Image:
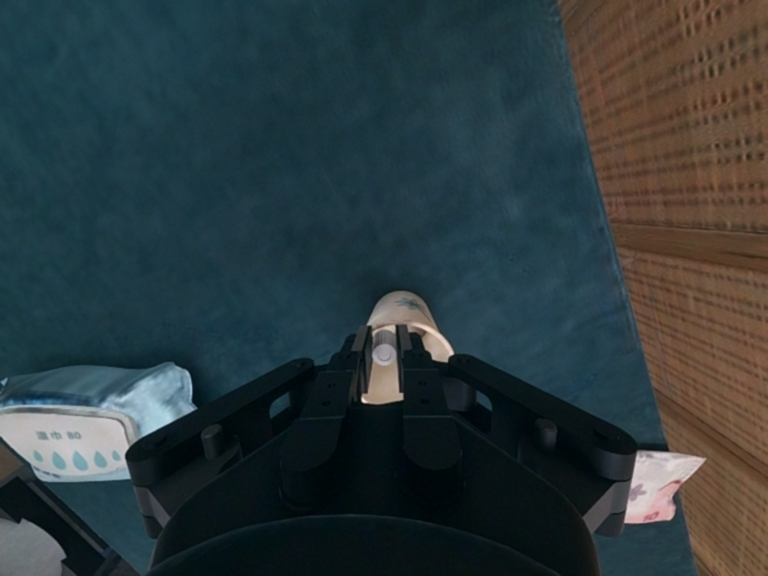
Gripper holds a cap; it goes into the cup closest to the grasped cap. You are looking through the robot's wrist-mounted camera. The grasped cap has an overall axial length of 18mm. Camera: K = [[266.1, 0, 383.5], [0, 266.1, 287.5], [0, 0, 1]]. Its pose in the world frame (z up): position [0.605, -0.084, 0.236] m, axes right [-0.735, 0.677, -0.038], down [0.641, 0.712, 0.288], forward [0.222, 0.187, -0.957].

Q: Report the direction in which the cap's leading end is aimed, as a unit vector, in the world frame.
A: [0.02, -0.02, -1.00]

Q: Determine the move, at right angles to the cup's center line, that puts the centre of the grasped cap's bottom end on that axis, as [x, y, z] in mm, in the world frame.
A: [8.8, 25.2, 0.0]

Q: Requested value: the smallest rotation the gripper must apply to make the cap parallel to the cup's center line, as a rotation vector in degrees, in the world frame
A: [1, 1, 0]

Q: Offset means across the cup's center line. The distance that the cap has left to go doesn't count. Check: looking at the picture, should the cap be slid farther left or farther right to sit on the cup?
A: Farther right

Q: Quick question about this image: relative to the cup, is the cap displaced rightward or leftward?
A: It's displaced leftward.

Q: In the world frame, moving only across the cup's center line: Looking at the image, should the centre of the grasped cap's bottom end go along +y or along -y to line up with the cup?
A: +y

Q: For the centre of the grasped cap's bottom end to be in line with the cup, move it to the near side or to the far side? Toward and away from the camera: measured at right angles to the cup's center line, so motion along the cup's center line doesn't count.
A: Far side

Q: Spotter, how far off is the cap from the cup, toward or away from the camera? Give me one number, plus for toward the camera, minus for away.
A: +24.5 mm

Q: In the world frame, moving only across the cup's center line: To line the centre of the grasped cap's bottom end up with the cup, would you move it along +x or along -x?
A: +x

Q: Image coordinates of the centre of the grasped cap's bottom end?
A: [384, 340]

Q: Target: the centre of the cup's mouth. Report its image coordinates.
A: [400, 371]

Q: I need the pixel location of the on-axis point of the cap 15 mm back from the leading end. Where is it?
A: [384, 352]

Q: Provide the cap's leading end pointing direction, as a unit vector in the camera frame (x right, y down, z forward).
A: [0.01, -0.29, 0.96]

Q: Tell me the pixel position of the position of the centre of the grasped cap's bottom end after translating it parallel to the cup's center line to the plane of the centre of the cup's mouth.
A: [384, 337]

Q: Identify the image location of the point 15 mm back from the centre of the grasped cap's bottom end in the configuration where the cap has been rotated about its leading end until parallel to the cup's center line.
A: [383, 352]
